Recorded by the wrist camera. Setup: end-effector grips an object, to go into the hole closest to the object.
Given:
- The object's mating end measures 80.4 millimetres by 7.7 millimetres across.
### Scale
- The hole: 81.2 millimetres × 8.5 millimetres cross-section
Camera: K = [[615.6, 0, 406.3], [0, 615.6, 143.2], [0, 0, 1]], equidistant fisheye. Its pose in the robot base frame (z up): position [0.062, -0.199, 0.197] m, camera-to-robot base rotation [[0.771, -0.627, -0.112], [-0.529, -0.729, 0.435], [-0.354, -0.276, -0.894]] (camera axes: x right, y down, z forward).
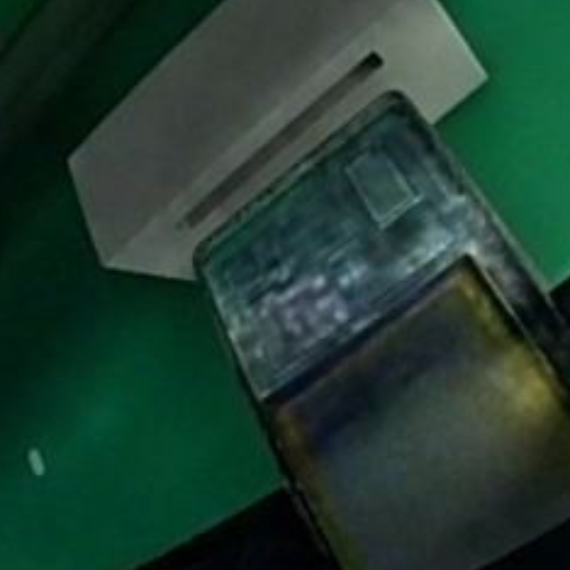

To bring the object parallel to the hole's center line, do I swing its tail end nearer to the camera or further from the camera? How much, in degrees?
7° further

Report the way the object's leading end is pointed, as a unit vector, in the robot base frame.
[0.00, 0.99, -0.13]

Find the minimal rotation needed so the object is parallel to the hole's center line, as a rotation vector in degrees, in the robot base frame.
[8, 0, 0]

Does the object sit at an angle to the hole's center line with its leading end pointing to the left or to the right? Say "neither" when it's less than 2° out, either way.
Right

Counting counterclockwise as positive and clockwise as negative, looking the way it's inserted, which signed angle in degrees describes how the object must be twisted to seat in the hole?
2°

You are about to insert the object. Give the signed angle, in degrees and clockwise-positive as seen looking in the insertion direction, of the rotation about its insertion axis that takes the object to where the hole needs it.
-2°
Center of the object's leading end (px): [291, 175]
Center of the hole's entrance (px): [272, 148]
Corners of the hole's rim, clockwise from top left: [171, 227], [373, 50], [385, 62], [189, 232]
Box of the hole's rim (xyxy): [171, 50, 385, 232]
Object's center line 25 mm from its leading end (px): [327, 243]
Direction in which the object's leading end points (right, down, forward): [-0.48, -0.69, 0.55]
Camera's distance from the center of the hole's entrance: 18.0 cm
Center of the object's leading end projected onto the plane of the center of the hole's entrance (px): [276, 150]
